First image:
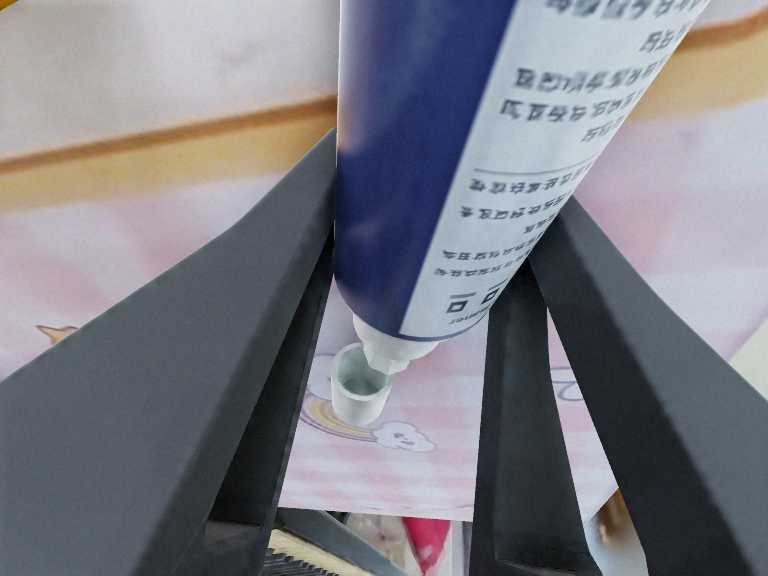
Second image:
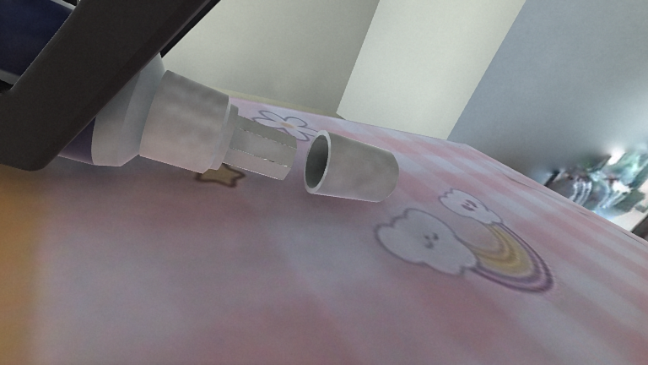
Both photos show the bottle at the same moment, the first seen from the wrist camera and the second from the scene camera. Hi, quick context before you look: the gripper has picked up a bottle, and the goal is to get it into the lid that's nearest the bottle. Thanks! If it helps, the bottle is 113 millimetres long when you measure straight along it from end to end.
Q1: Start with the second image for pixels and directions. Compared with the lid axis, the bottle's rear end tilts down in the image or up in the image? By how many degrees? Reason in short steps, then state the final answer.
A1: Leading end at (286, 158)
50 mm back along its center line: (81, 87)
If it were straight, that would be at (78, 112)
The difference has a component of 25.1 px up in the image
At about 4.48 px/mm, that's 25.1 / 4.48 = 5.6 mm
Its rear end leans asin(5.6 / 50) = 6° that way, so its leading end points down in the image
So: 6 degrees up
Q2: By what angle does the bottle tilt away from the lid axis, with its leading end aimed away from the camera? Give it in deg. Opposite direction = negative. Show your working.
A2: If it were straight, the bottle would be seen about 74° from end-on
It's seen about 72° from end-on
Its rear end leans 74 - 72 = 2° towards the camera, so its leading end points away from the camera
So: 2
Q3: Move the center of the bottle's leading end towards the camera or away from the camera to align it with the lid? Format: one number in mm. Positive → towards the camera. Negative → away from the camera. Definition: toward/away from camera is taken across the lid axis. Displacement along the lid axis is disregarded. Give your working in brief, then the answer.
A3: The second image: leading end at (286, 158), lid at (316, 161)
The first image: leading end at (388, 350), lid at (363, 370)
Let g be the gap along the axis, d the offset away from the second image's camera, and s the offset downward in the second image
s ≈ 1.0 mm
In the second image it looks 8.6 mm out along the axis: 0.93 g + 0.37 d = 8.6
In the first image it looks 5.9 mm across the axis (right is positive): 0.91 d - 0.41 s = 5.9
Solving: g = 6.5 mm, d = 6.9 mm
So: 6.9
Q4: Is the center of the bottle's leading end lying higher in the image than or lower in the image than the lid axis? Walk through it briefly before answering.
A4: Leading end at (286, 158), lid at (316, 161)
Gap along the axis ≈ 6.5 mm
Pushed straight in, it lands at (307, 163)
Its miss has a component of 3.5 px down in the image
Scale that way ≈ 3.42 px/mm
Offset = 3.5 / 3.42 = 1.0 mm
So: Lower
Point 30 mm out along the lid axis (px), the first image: (373, 311)
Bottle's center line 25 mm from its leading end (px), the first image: (402, 309)
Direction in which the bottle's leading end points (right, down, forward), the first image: [-0.12, 0.51, 0.85]
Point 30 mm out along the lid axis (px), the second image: (203, 136)
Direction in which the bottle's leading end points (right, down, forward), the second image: [0.85, 0.28, 0.44]
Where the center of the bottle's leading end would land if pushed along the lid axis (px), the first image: (385, 361)
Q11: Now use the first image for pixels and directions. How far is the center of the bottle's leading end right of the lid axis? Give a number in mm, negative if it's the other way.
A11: 5.7
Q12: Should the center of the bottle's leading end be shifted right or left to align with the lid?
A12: Left
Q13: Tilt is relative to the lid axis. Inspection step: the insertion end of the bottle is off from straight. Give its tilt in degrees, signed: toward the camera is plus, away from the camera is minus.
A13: -7°
